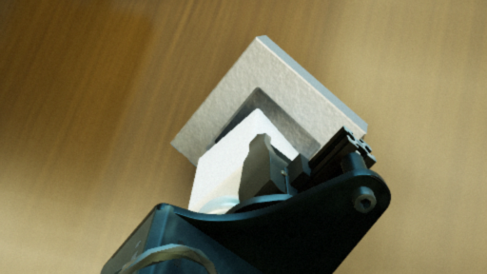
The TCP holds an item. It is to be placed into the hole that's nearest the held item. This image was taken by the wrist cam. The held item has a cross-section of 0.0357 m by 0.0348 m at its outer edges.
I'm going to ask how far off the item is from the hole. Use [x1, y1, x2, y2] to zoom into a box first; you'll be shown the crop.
[180, 10, 440, 270]
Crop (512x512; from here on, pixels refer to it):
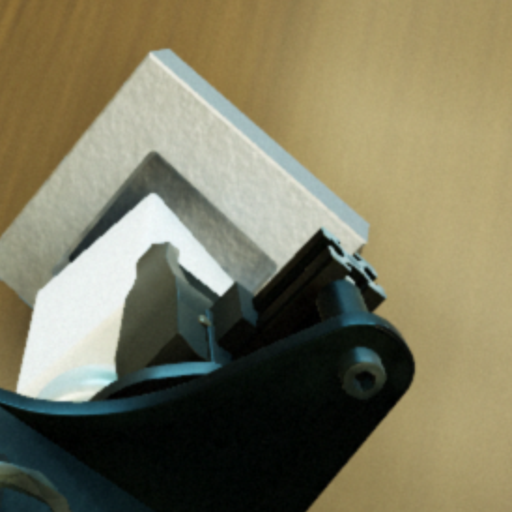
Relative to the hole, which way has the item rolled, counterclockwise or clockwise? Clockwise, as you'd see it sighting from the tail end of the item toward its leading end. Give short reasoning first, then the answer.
Across its leading end, its midline runs from (91,244) to (200,358)
Matched to the hole, that would run from (83,252) to (208,350)
So it's rolled about 8° clockwise
Answer: clockwise
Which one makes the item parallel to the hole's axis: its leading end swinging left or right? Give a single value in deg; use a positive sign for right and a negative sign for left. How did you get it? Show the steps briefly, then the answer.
Leading end at (146,301)
10 mm back along its center line: (144,318)
If it were straight, that would be at (136,314)
The difference has a component of 7.5 px right
At about 4.72 px/mm, that's 7.5 / 4.72 = 1.6 mm
Its tail end leans asin(1.6 / 10) = 9° that way, so its leading end points left
Answer: 9
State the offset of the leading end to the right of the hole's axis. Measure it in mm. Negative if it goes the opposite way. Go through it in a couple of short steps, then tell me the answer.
Leading end at (146,301), hole at (161,269)
Gap along the axis ≈ 4.6 mm
Pushed straight in, it lands at (151,296)
Its miss has a component of 10.0 px left
Scale that way ≈ 4.48 px/mm
Offset = 10.0 / 4.48 = 2.2 mm
Answer: -2.2
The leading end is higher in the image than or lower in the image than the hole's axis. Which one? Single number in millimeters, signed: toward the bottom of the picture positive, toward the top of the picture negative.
6.2
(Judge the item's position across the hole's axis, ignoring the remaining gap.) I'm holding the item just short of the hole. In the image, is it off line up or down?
down
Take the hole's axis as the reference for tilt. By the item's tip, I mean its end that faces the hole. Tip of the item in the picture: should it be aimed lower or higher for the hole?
lower
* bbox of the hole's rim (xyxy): [46, 148, 283, 385]
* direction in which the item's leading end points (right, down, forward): [0.08, -0.30, 0.95]
